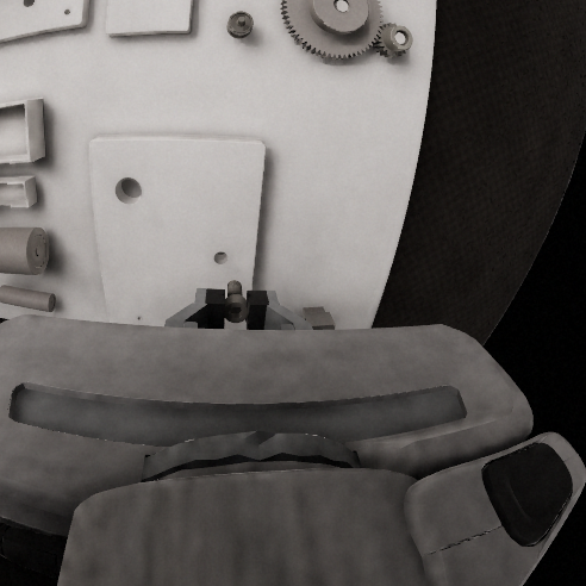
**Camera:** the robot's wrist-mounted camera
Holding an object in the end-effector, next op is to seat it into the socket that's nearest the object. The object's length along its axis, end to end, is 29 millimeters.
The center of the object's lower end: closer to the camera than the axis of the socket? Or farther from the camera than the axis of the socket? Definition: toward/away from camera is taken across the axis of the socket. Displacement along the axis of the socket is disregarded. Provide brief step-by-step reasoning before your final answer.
Leading end at (234, 286), socket at (221, 258)
Gap along the axis ≈ 30.4 mm
Pushed straight in, it lands at (232, 261)
Its miss has a component of 3.3 px farther from the camera
Scale that way ≈ 1.36 px/mm
Offset = 3.3 / 1.36 = 2.4 mm
=> farther
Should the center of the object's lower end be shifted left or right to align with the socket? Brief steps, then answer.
Leading end at (234, 286), socket at (221, 258)
Gap along the axis ≈ 30.4 mm
Pushed straight in, it lands at (232, 261)
Its miss has a component of 11.2 px right
Scale that way ≈ 1.53 px/mm
Offset = 11.2 / 1.53 = 7.3 mm
=> left
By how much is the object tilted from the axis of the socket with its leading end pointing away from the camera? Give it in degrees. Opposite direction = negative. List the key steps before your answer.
If it were straight, the object would be seen about 33° from end-on
It's seen about 28° from end-on
Its back end leans 33 - 28 = 5° closer to the camera, so its leading end points farther from the camera
=> +5
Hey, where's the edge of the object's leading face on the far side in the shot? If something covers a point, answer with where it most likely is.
(234, 292)
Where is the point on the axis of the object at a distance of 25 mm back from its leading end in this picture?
(235, 309)
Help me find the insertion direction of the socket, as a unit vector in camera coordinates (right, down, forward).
[-0.07, -0.45, 0.89]
